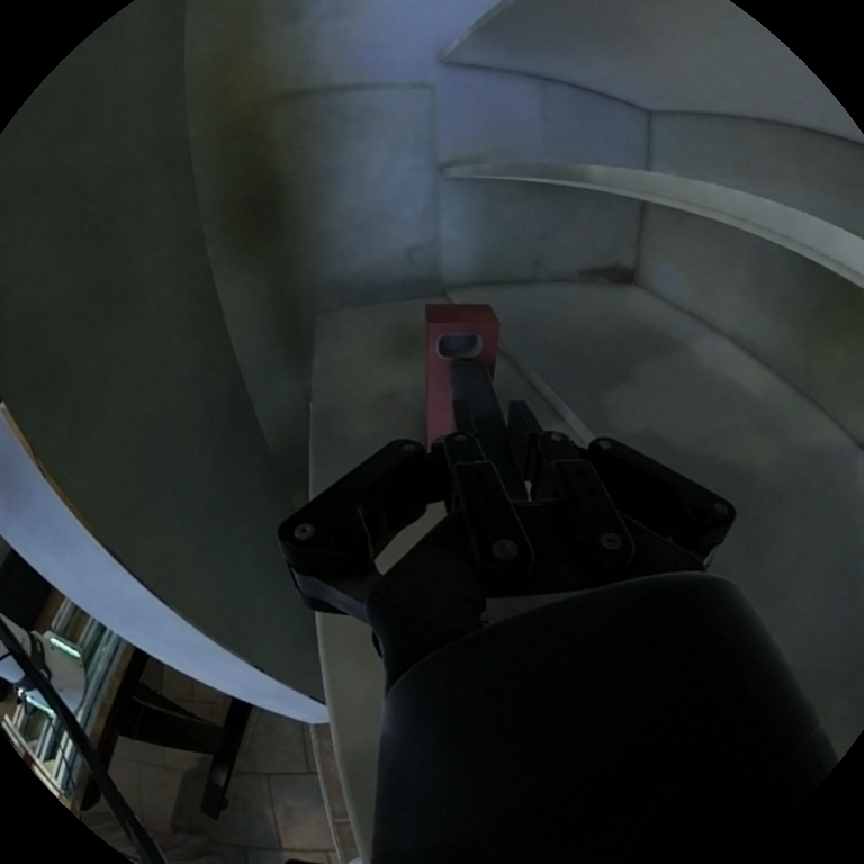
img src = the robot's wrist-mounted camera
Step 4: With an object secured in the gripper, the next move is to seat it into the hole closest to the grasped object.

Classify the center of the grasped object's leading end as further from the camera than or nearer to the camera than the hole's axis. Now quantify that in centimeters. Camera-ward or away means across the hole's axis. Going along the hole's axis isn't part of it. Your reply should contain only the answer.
1.41 cm further
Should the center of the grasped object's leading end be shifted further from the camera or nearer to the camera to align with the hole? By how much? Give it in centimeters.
1.41 cm nearer
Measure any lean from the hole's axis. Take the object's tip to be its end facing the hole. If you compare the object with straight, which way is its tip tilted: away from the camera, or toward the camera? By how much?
Toward the camera, 10 degrees
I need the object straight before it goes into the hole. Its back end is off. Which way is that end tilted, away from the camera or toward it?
Away from the camera.
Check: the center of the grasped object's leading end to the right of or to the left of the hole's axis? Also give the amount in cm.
0.00 cm
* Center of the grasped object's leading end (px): (465, 368)
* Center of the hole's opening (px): (459, 346)
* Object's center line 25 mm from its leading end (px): (473, 396)
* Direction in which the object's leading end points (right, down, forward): [-0.11, -0.75, 0.65]
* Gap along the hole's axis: 0.26 cm
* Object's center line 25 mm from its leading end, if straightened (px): (472, 390)
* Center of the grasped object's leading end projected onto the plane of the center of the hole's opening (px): (465, 365)
